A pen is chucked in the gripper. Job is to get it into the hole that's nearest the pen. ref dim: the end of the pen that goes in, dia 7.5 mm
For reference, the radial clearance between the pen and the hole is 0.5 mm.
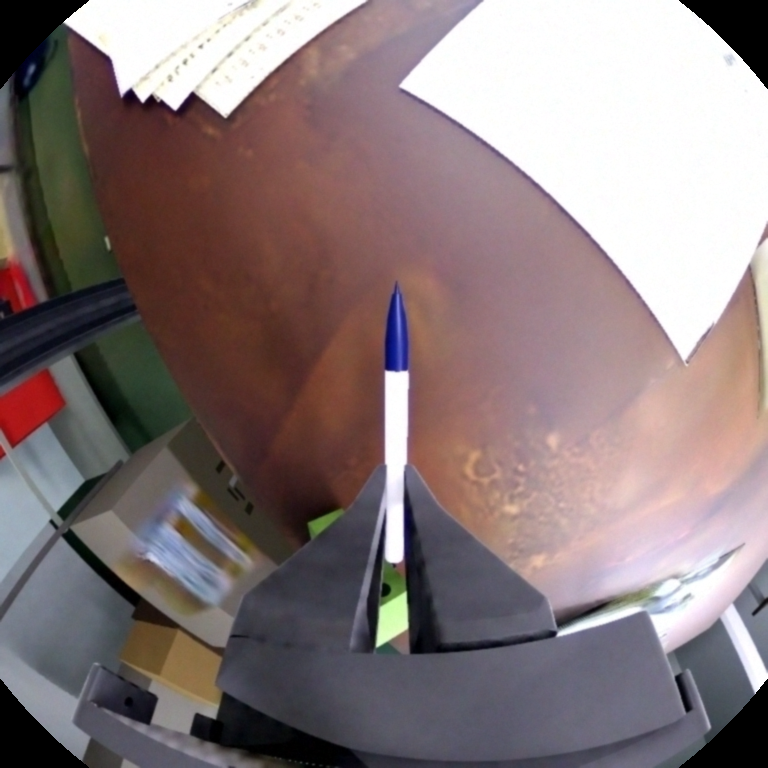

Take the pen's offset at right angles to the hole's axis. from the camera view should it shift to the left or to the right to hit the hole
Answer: to the left

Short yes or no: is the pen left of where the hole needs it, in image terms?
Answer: No

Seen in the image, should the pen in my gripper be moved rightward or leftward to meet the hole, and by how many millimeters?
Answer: Leftward, 5.3 mm

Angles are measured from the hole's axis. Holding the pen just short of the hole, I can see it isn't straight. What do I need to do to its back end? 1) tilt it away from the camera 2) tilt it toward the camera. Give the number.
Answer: 2

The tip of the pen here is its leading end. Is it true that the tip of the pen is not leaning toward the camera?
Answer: No

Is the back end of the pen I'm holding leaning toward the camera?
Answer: No.
